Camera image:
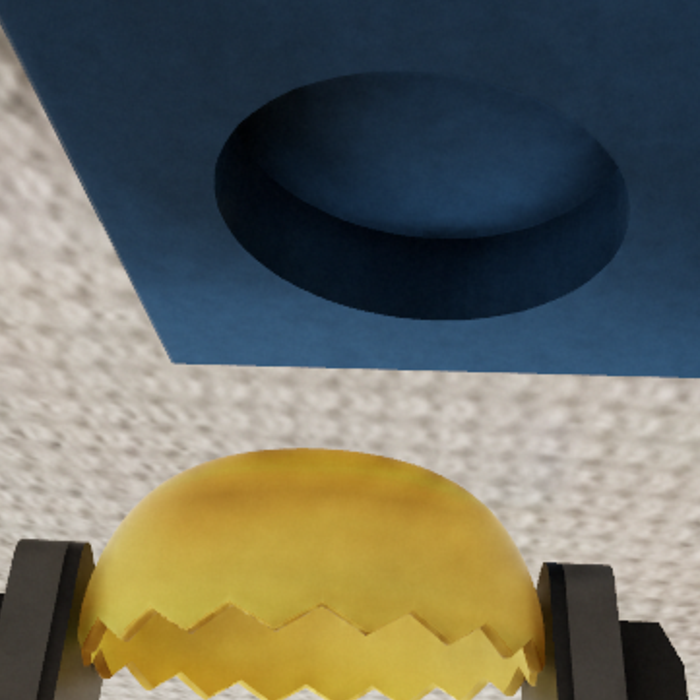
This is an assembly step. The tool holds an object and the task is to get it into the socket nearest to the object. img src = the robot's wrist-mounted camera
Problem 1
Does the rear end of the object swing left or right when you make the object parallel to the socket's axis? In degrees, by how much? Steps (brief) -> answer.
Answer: Leading end at (320, 481)
20 mm back along its center line: (312, 666)
If it were straight, that would be at (298, 659)
The difference has a component of 14.4 px right
At about 9.76 px/mm, that's 14.4 / 9.76 = 1.5 mm
Its rear end leans asin(1.5 / 20) = 4° that way, so its leading end points left
Answer: 4 deg left

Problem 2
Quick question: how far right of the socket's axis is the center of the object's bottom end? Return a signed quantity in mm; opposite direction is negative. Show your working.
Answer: Leading end at (320, 481), socket at (420, 212)
Gap along the axis ≈ 35.0 mm
Pushed straight in, it lands at (354, 206)
Its miss has a component of 65.9 px left
Scale that way ≈ 8.67 px/mm
Offset = 65.9 / 8.67 = 7.6 mm
Answer: -7.6

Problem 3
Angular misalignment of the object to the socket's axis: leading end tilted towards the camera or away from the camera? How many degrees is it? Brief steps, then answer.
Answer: If it were straight, the object would be seen about 66° from end-on
It's seen about 73° from end-on
Its rear end leans 73 - 66 = 7° away from the camera, so its leading end points towards the camera
Answer: 7 deg towards

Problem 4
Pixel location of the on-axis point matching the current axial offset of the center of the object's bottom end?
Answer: (391, 487)
